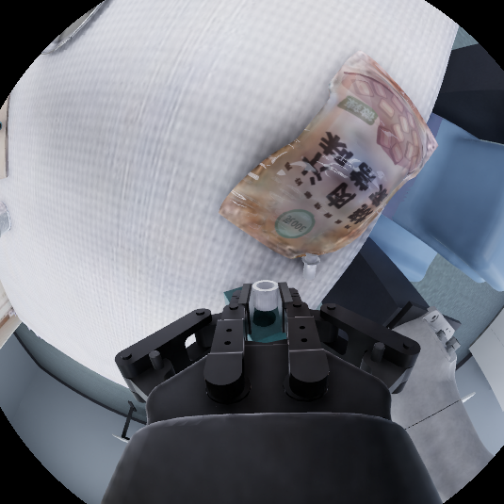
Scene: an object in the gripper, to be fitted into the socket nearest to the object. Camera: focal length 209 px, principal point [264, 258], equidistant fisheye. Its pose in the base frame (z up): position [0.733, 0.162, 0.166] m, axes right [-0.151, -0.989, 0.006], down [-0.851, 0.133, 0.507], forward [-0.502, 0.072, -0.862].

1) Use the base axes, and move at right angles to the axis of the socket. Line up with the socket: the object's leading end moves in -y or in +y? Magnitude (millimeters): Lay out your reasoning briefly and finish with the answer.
Move right ≈ -1.7 mm, along [-0.15, -0.99, 0.01]
Move away from the camera ≈ 0.6 mm, along [0.00, -0.01, -1.00]
y: -1.7 × -0.99 + 0.6 × -0.01 = 1.7 mm
=> +y, 1.7 mm
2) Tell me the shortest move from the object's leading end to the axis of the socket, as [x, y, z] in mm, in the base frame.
[0.3, 1.6, -0.6]
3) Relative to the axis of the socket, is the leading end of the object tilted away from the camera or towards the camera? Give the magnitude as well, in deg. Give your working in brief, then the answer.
If it were straight, the object would be seen about 47° from end-on
It's seen about 60° from end-on
Its tail end leans 60 - 47 = 13° away from the camera, so its leading end points towards the camera
=> towards, 13°
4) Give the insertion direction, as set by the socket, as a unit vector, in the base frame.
[-0.99, 0.15, 0.00]
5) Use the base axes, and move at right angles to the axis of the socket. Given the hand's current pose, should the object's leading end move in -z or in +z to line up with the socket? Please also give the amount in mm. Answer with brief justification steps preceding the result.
Move right ≈ -1.7 mm, along [-0.15, -0.99, 0.01]
Move away from the camera ≈ 0.6 mm, along [0.00, -0.01, -1.00]
z: -1.7 × 0.01 + 0.6 × -1.0 = -0.6 mm
=> -z, 0.6 mm
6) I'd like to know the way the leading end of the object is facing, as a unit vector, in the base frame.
[-0.96, 0.14, 0.23]
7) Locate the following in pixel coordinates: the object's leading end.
[265, 305]
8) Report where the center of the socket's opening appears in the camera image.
[263, 317]
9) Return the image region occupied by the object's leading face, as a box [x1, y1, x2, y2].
[253, 299, 278, 311]
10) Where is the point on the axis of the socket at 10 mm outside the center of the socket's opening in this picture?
[263, 308]
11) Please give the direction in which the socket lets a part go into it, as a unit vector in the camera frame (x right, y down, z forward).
[0.00, 0.86, 0.51]
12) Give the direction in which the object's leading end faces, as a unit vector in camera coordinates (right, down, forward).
[0.01, 0.96, 0.29]
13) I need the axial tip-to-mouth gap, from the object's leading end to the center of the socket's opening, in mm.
14.2 mm
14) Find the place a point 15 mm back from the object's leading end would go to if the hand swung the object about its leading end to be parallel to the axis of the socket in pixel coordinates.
[265, 289]
